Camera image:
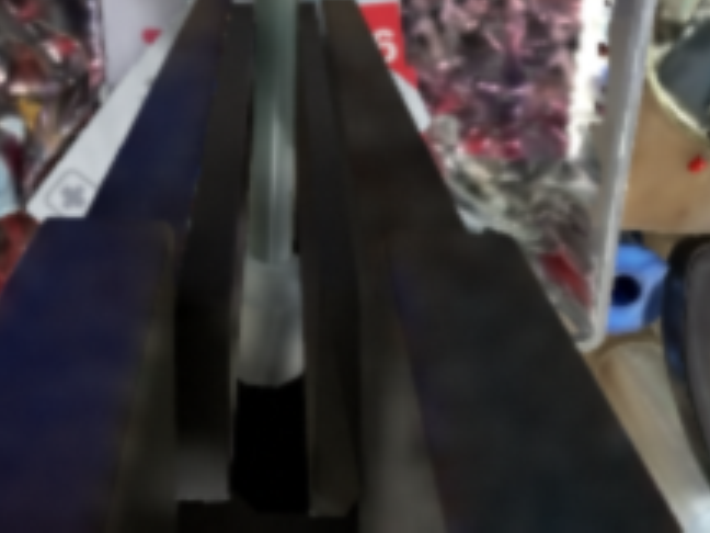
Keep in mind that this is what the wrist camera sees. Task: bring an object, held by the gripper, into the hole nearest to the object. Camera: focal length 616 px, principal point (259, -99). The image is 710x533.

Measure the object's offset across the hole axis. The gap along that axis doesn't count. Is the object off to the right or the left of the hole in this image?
The left

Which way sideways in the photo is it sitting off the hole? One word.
left

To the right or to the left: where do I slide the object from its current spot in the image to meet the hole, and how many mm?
To the right, 2.4 mm

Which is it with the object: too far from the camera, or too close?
Too far from the camera, 4.4 mm.

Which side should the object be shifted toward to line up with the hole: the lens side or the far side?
the lens side

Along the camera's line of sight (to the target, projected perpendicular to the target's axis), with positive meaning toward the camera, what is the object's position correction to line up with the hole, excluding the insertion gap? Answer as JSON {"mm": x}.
{"mm": 4.4}

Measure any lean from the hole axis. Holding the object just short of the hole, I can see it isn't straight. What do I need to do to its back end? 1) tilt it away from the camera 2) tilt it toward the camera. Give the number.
2
